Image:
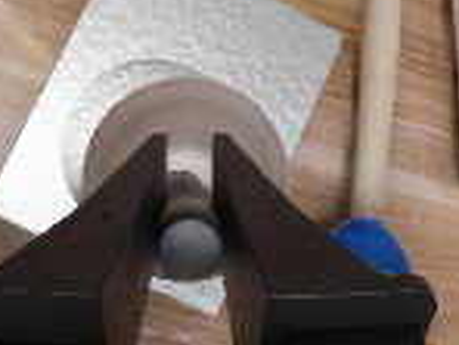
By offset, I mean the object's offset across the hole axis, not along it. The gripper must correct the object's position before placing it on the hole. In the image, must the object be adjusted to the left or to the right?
To the left

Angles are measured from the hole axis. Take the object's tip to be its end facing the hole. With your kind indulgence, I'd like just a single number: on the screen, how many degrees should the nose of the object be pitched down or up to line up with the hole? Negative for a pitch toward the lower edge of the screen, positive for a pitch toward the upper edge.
-3°

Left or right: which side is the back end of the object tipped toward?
Left

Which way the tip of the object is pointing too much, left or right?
It points too much to the right.

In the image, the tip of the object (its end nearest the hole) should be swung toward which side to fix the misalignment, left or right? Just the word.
left

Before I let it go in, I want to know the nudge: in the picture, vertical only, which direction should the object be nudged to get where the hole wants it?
Up

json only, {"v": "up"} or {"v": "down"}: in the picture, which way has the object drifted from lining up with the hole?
{"v": "down"}

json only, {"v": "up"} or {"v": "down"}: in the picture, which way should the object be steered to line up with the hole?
{"v": "up"}
